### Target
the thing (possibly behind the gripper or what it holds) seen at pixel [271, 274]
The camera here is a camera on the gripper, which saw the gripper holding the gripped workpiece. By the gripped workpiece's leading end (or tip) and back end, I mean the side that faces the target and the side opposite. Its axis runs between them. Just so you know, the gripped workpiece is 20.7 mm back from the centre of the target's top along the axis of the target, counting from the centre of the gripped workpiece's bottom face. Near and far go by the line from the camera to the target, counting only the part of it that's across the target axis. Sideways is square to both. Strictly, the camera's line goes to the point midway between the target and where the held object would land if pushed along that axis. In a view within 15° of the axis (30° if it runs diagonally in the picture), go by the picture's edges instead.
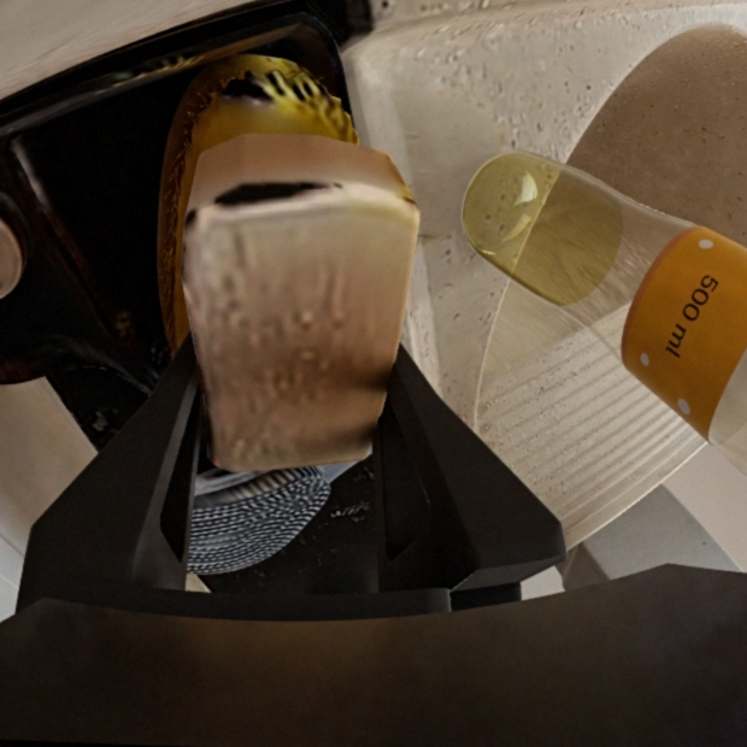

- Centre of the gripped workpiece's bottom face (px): [289, 288]
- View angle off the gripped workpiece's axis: 39°
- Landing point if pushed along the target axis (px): [270, 258]
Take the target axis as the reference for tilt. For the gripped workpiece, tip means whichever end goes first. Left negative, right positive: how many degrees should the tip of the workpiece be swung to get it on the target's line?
-18°
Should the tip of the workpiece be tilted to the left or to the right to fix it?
The tip should be tilted to the left.
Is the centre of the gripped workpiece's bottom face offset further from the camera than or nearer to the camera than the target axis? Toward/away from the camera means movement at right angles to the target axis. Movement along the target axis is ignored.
Nearer
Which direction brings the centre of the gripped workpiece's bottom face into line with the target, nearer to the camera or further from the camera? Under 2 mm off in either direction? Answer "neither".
Further
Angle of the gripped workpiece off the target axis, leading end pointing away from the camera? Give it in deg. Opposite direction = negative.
-3
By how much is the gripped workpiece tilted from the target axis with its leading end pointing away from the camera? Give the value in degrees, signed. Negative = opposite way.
-3
